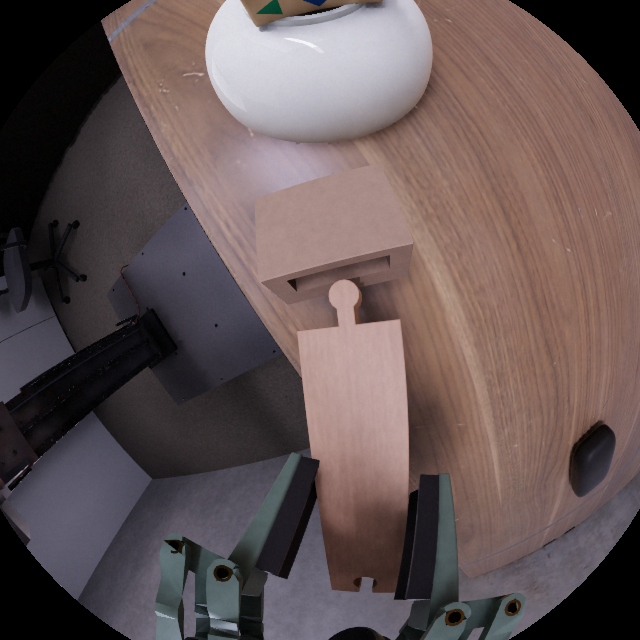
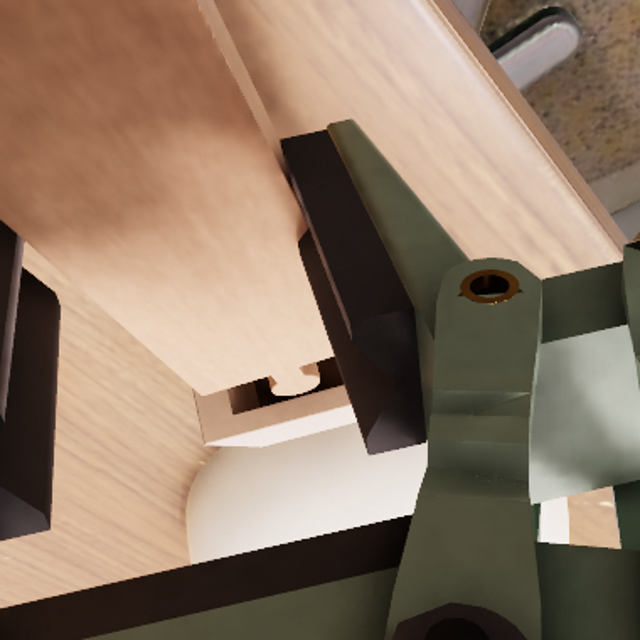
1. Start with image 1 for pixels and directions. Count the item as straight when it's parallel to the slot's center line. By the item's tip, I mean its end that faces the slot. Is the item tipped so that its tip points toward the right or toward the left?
Its tip points toward the right.
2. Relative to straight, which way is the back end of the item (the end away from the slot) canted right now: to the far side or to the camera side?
Far side
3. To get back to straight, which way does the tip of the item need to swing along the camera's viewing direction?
Away from the camera
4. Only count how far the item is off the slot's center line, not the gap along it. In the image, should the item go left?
Yes
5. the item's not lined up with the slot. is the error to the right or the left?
to the right
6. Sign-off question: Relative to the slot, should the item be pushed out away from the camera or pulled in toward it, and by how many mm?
Out away from the camera, 1 mm
